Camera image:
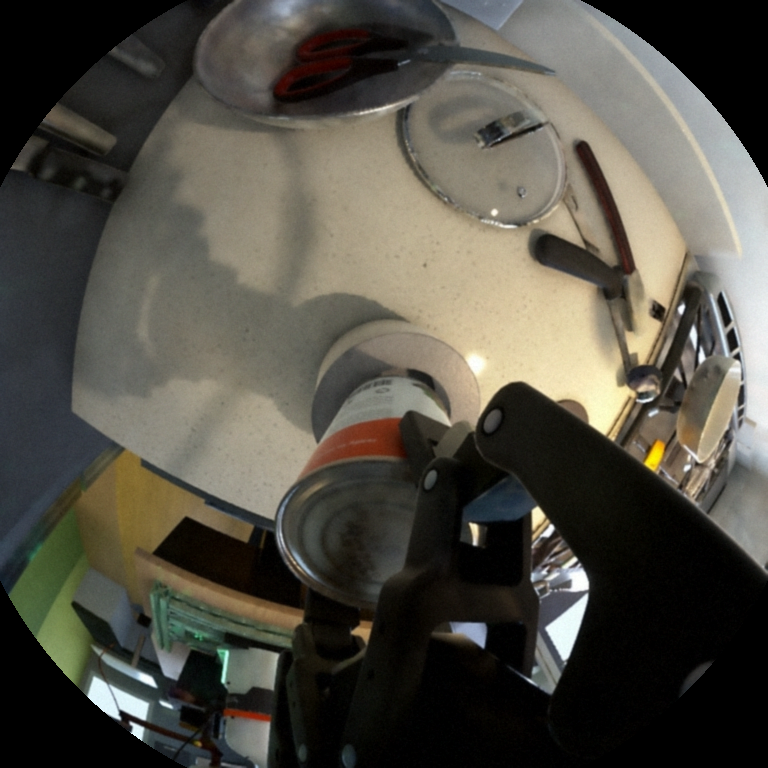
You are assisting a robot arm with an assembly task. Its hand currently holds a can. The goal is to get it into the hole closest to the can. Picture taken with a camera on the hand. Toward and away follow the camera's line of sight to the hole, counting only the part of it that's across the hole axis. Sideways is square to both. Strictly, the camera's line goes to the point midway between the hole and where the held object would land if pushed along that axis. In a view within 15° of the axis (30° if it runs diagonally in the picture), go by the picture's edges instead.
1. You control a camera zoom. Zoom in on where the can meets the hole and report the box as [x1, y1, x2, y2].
[230, 260, 540, 570]
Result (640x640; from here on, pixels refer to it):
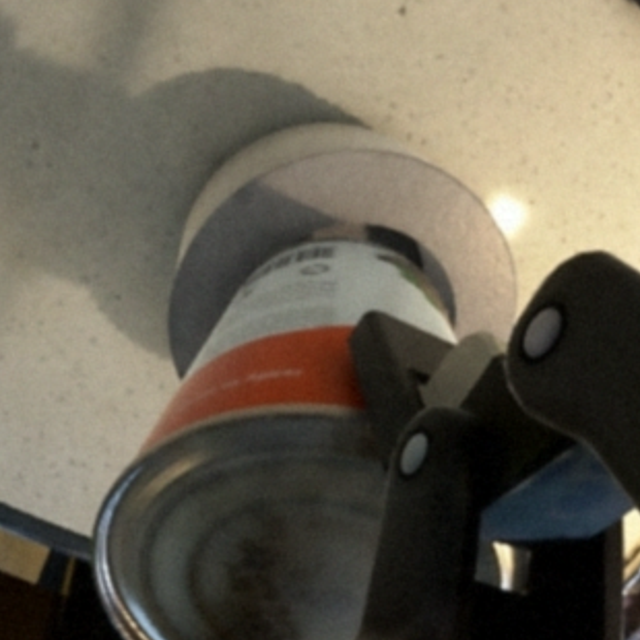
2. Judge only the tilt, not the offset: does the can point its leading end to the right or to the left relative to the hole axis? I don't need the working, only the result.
Right
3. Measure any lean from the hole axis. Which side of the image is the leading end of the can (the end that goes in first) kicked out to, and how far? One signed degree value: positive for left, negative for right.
-9°
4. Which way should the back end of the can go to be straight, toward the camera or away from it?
Away from the camera, by 10°.
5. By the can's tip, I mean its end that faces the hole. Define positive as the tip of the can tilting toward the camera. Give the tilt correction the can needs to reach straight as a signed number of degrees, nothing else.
10
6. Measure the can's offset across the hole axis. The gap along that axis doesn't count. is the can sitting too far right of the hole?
no
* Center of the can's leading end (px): (336, 350)
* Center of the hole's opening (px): (351, 329)
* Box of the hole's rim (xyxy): [240, 223, 455, 420]
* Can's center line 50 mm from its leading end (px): (329, 426)
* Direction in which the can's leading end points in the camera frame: [0.06, -0.24, 0.97]
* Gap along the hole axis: 1.25 cm
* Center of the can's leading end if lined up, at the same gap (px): (358, 346)
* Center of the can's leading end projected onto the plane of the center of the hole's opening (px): (330, 333)
